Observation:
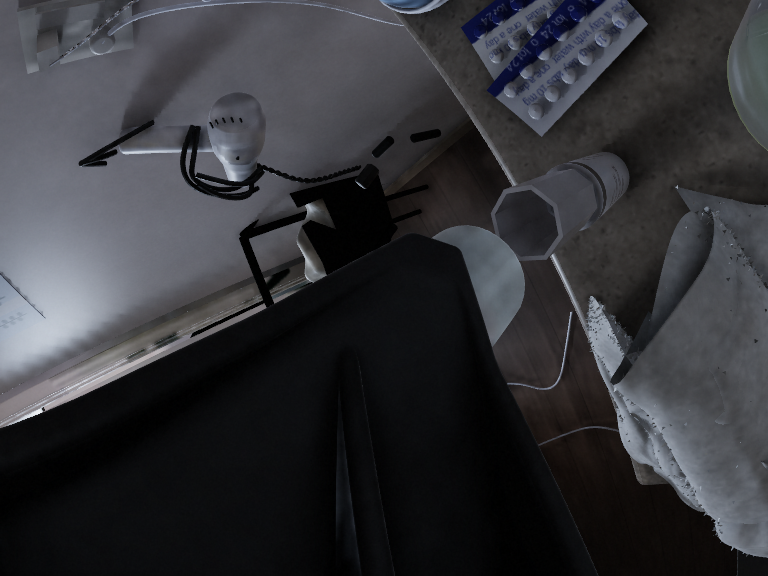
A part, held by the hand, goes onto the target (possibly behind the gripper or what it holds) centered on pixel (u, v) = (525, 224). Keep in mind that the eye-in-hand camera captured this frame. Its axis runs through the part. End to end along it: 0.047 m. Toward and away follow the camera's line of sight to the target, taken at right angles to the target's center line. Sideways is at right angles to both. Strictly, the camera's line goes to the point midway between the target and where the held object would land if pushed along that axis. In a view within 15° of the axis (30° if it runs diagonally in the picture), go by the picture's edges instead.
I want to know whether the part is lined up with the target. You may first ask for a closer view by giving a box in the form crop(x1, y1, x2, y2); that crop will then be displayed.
crop(370, 140, 620, 390)
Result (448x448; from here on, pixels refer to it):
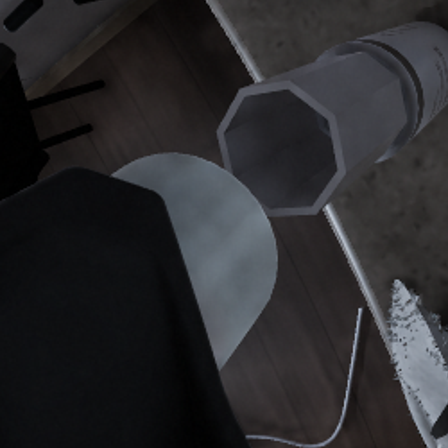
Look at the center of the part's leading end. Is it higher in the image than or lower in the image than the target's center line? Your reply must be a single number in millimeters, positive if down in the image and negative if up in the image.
+4.7
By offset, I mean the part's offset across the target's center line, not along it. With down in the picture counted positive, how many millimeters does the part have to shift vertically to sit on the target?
-4.7 mm
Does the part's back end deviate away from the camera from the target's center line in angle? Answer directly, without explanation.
no
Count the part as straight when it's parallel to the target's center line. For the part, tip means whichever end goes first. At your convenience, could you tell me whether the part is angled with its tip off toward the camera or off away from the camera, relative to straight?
Away
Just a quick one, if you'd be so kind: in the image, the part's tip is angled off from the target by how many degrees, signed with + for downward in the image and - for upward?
-6.5°
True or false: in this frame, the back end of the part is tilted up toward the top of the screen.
False
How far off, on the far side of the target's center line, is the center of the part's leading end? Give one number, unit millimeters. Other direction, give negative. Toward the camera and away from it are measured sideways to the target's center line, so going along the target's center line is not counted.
+9.2
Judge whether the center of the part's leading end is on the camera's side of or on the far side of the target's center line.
far side
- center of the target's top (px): [278, 150]
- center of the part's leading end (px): [189, 242]
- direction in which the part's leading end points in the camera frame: [0.61, -0.44, 0.66]
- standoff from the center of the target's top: 22.6 mm
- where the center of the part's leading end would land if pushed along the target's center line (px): [255, 198]
